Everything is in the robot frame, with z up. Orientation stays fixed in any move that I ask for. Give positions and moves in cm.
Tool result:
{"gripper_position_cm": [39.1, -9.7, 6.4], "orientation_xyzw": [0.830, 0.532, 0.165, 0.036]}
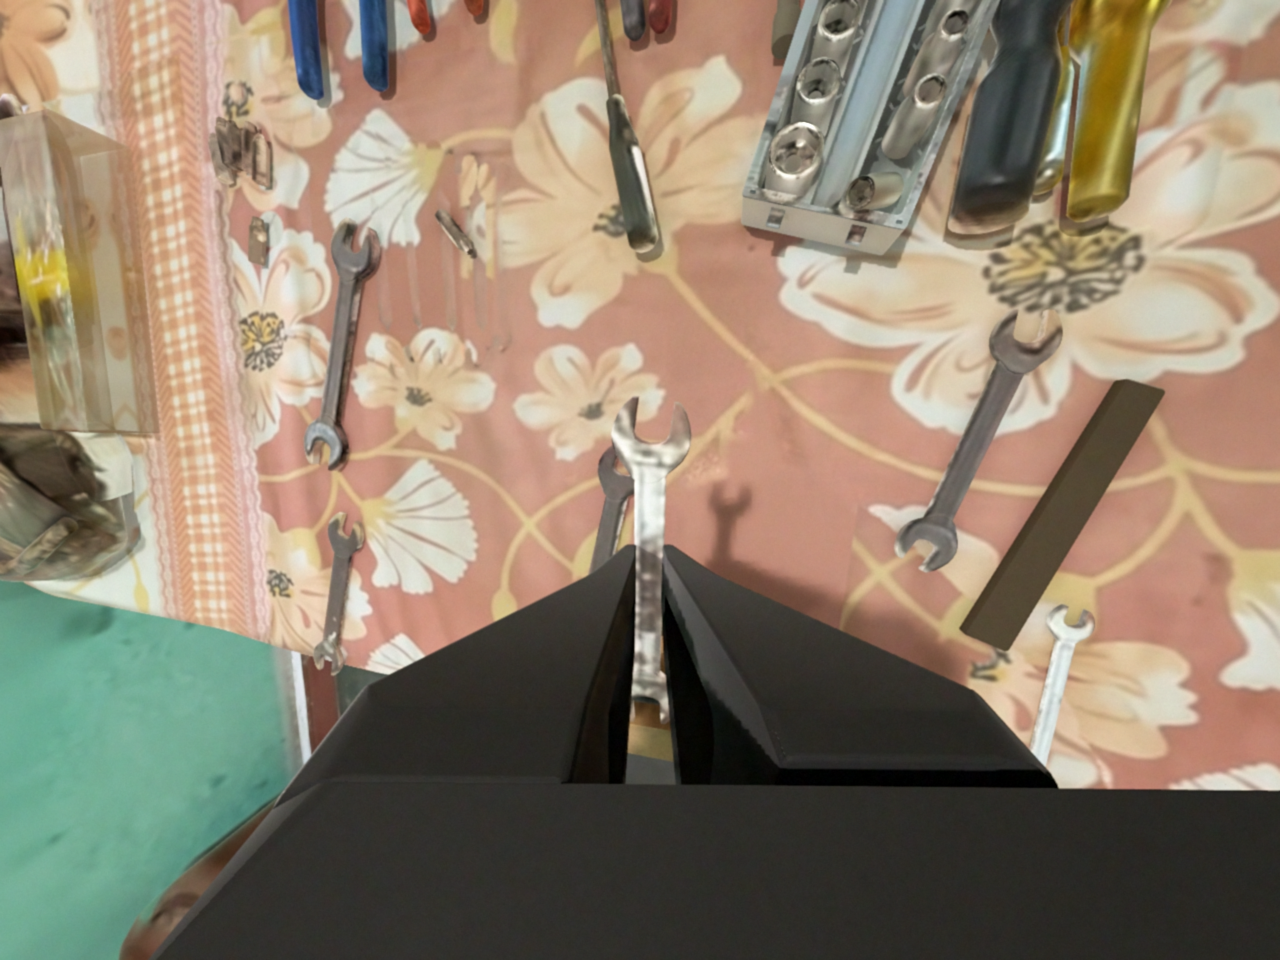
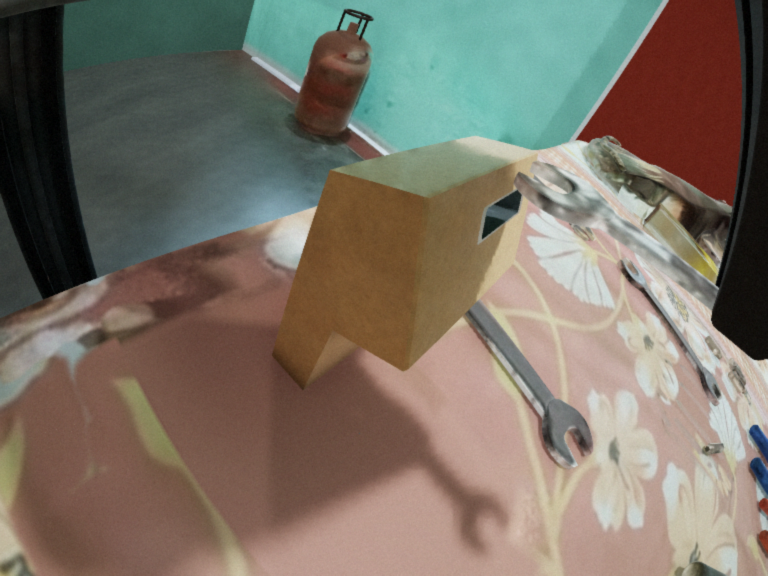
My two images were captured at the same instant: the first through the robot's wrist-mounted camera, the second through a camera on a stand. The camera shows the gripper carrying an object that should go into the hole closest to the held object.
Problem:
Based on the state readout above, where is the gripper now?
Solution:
[39.1, -9.7, 6.4]
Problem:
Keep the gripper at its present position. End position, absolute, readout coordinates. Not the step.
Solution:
[39.1, -9.7, 6.4]
